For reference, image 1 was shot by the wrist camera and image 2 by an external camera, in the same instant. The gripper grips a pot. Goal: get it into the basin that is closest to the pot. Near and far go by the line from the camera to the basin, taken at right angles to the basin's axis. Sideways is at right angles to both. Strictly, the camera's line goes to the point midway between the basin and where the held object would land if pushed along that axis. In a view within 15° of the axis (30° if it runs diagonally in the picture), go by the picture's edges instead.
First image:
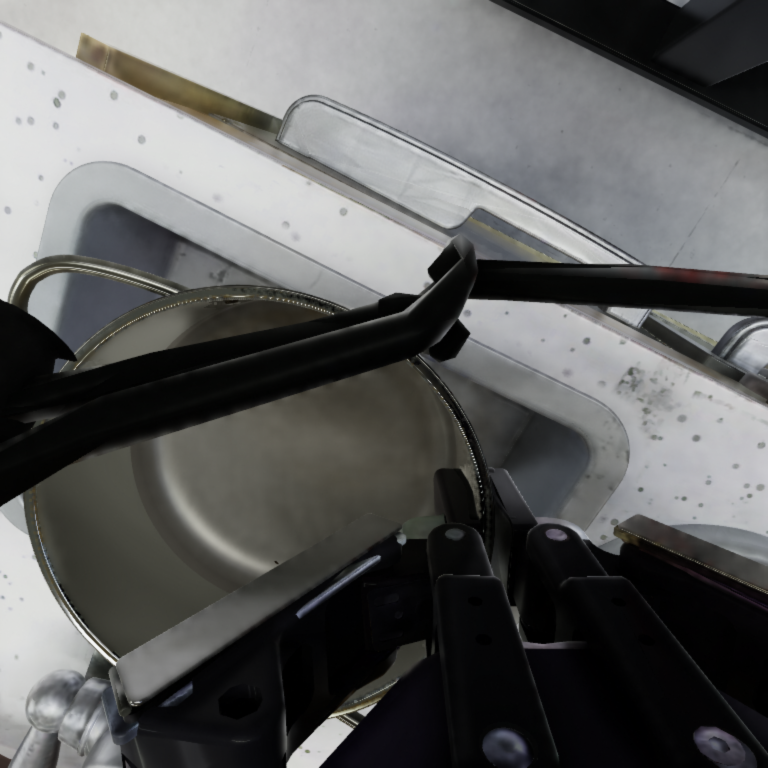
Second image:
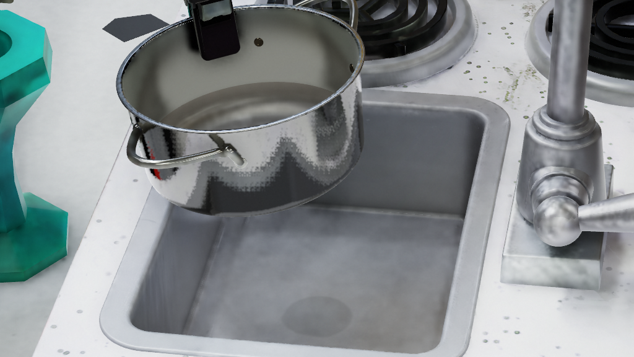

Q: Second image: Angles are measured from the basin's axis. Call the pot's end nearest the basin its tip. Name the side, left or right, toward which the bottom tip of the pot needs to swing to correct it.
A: left

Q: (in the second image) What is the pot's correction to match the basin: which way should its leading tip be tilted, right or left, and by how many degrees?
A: Left, 6.0 degrees

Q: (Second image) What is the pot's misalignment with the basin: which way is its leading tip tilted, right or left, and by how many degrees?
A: Right, 6.0 degrees

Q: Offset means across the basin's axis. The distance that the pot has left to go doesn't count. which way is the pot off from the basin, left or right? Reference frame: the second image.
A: left

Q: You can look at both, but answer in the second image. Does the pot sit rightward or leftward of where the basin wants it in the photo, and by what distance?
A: Leftward, 31 mm

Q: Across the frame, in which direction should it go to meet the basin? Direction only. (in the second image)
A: right

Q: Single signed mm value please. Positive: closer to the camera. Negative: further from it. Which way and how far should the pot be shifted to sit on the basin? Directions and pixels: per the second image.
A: 11

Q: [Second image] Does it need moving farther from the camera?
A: No.
